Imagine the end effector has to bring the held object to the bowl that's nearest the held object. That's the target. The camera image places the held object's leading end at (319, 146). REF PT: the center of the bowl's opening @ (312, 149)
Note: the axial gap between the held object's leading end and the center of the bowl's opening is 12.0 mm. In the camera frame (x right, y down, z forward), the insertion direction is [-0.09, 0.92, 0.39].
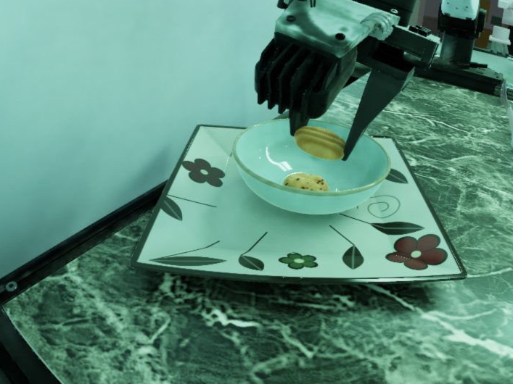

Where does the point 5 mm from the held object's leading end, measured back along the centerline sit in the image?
(321, 140)
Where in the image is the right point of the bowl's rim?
(387, 157)
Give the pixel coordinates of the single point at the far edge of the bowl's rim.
(316, 120)
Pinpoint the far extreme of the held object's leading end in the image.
(320, 135)
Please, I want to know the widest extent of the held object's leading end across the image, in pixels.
54
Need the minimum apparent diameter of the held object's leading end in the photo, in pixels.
23
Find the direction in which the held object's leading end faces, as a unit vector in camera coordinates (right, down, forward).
[-0.29, 0.88, 0.38]
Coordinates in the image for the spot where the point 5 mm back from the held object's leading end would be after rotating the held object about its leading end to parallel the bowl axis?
(320, 140)
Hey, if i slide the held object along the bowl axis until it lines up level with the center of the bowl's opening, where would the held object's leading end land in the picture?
(317, 160)
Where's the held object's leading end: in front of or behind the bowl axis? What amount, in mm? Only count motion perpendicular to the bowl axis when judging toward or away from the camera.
17.1 mm in front
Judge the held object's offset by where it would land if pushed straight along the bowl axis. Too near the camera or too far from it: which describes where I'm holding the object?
Too near the camera.
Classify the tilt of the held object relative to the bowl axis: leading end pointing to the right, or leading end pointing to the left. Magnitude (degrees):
11.6° left
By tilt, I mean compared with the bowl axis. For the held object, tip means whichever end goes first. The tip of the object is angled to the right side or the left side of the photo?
It is angled to the left side.
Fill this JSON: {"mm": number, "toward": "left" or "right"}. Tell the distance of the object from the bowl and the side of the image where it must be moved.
{"mm": 4.7, "toward": "left"}
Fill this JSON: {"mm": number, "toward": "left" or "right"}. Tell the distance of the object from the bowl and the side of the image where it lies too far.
{"mm": 4.7, "toward": "right"}
